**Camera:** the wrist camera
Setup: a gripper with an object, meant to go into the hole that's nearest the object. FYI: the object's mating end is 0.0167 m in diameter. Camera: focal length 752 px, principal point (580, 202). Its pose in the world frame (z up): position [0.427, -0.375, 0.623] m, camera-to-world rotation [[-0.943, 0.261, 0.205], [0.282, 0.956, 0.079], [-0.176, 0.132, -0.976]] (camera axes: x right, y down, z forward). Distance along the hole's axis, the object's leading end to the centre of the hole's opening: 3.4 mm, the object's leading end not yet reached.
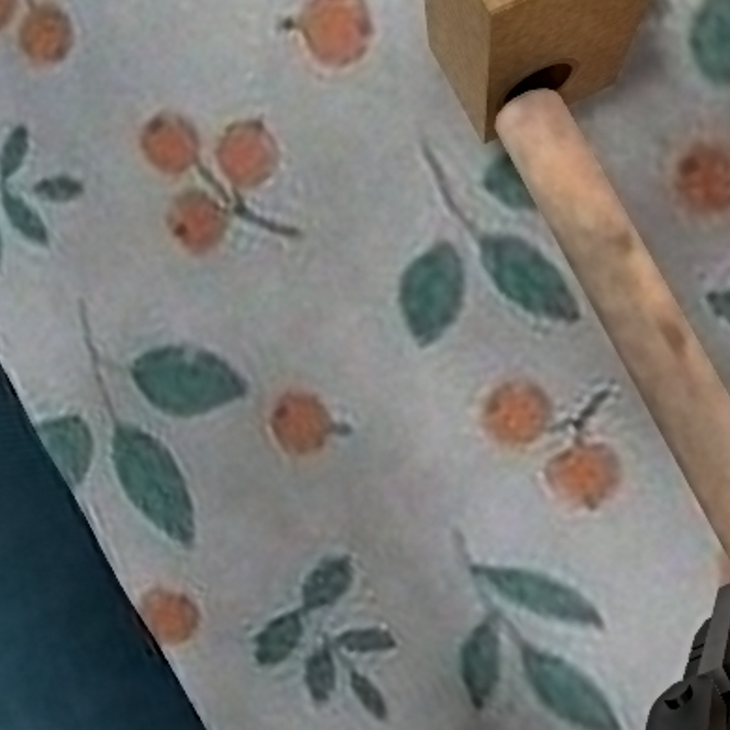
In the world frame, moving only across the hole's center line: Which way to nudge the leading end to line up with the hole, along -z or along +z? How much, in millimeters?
-z, 9 mm
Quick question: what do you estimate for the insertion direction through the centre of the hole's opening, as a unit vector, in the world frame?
[0.27, -0.94, -0.21]
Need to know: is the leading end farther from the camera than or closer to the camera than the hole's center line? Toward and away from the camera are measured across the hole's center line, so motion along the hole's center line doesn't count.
closer
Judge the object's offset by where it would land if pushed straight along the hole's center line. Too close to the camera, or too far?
Too close.
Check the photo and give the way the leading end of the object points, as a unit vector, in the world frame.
[0.26, -0.95, -0.17]
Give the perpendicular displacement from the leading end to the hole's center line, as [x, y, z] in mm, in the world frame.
[-3.7, 0.9, -9.0]
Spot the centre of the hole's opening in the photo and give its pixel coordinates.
(538, 86)
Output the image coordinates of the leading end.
(520, 98)
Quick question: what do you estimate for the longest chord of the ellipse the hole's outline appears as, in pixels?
77 px
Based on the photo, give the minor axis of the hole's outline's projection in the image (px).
27 px
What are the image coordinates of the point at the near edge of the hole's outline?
(531, 74)
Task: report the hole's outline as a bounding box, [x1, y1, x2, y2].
[503, 63, 572, 108]
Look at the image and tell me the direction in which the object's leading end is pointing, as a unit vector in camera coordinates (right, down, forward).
[-0.48, -0.87, 0.15]
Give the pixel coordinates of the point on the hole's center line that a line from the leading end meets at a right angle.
(544, 98)
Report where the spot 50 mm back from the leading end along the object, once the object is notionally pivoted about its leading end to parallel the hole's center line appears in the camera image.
(628, 288)
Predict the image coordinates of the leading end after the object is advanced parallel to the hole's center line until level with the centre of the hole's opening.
(513, 86)
